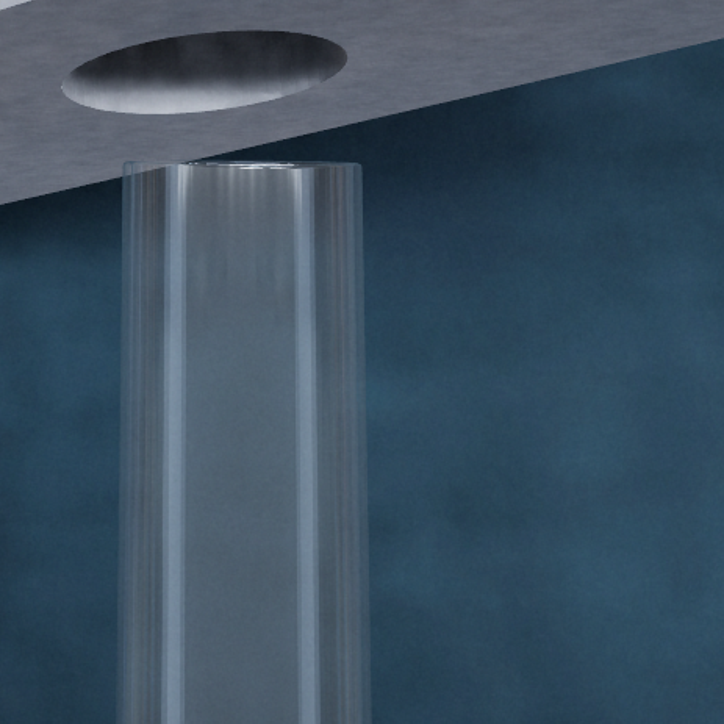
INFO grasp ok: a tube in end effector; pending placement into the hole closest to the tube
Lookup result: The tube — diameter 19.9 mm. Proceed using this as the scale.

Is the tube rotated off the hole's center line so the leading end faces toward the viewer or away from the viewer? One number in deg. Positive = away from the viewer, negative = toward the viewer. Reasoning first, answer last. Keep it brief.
If it were straight, the tube would be seen about 78° from end-on
It's seen about 89° from end-on
Its back end leans 89 - 78 = 11° away from the viewer, so its leading end points toward the viewer
=> -11
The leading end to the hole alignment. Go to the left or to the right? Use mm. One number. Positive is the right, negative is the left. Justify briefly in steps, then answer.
Leading end at (241, 162), hole at (204, 75)
Gap along the axis ≈ 7.0 mm
Pushed straight in, it lands at (232, 82)
Its miss has a component of 26.5 px to the right
Scale that way ≈ 11.83 px/mm
Offset = 26.5 / 11.83 = 2.2 mm
=> -2.2
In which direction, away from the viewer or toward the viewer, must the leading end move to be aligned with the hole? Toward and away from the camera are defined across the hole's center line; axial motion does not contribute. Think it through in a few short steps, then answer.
Leading end at (241, 162), hole at (204, 75)
Gap along the axis ≈ 7.0 mm
Pushed straight in, it lands at (232, 82)
Its miss has a component of 9.6 px away from the viewer
Scale that way ≈ 3.15 px/mm
Offset = 9.6 / 3.15 = 3.0 mm
=> Toward
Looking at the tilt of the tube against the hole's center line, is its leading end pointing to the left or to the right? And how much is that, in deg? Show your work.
Leading end at (241, 162)
30 mm back along its center line: (242, 543)
If it were straight, that would be at (288, 552)
The difference has a component of 44.6 px to the left
At about 12.85 px/mm, that's 44.6 / 12.85 = 3.5 mm
Its back end leans asin(3.5 / 30) = 7° that way, so its leading end points to the right
=> 7° right
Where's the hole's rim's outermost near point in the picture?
(198, 33)
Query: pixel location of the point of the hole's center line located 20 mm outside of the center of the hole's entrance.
(232, 321)
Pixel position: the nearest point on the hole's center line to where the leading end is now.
(213, 157)
